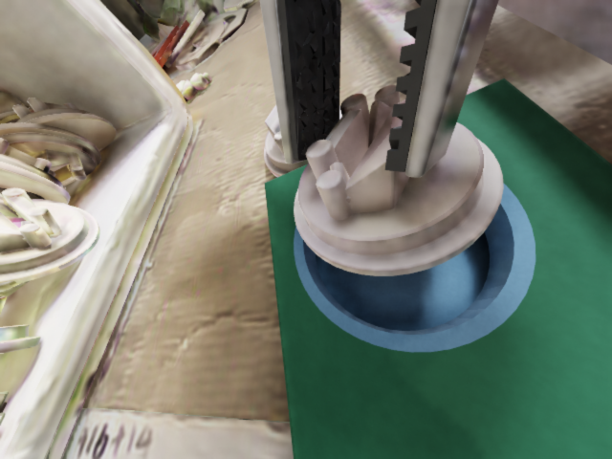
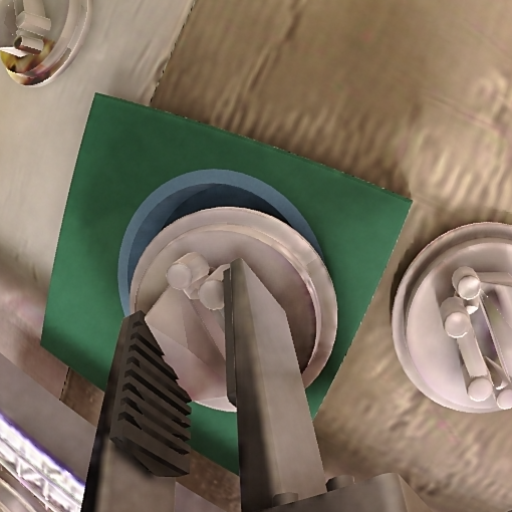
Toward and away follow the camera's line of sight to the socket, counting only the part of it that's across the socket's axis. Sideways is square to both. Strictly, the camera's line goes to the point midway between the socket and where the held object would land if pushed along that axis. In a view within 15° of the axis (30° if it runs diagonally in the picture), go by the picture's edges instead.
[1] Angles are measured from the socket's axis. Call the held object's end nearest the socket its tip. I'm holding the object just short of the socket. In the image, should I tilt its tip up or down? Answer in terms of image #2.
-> Down
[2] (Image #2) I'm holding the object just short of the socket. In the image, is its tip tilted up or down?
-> Up
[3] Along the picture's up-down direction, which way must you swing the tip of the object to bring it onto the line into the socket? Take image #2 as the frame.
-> Downward
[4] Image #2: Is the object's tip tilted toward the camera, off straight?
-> No.
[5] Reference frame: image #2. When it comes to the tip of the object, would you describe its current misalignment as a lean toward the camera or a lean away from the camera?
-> Away
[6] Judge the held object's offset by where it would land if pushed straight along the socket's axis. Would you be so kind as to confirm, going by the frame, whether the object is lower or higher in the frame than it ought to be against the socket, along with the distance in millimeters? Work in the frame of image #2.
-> Lower, 10.0 mm
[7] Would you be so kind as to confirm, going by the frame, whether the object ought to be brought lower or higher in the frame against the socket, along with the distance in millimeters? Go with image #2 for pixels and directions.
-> Higher, 10.0 mm
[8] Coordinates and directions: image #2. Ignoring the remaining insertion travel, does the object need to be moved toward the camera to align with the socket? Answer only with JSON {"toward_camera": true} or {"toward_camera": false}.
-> {"toward_camera": false}
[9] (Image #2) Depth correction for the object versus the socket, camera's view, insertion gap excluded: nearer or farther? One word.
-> farther
